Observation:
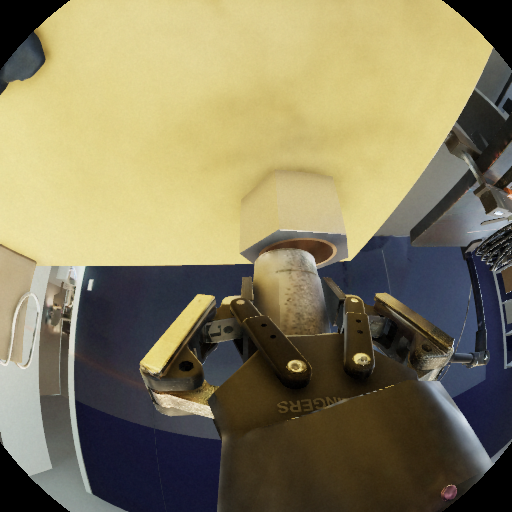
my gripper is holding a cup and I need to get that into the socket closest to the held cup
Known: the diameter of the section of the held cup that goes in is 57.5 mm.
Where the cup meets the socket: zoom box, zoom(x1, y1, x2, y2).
zoom(170, 200, 360, 390)
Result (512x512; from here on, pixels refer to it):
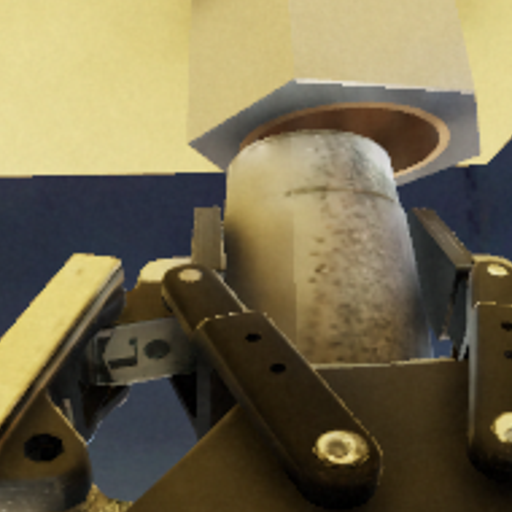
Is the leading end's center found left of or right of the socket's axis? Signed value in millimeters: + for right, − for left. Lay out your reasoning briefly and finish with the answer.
Leading end at (308, 164), socket at (344, 151)
Gap along the axis ≈ 6.4 mm
Pushed straight in, it lands at (307, 145)
Its miss has a component of 36.6 px left
Scale that way ≈ 3.23 px/mm
Offset = 36.6 / 3.23 = 11.3 mm
Final answer: -11.3
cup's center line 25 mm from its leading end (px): (313, 245)
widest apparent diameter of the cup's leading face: 158 px
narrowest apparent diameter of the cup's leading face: 65 px
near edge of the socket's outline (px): (344, 108)
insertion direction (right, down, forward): [-0.01, -0.92, 0.38]
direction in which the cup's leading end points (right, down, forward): [-0.01, -0.91, 0.42]
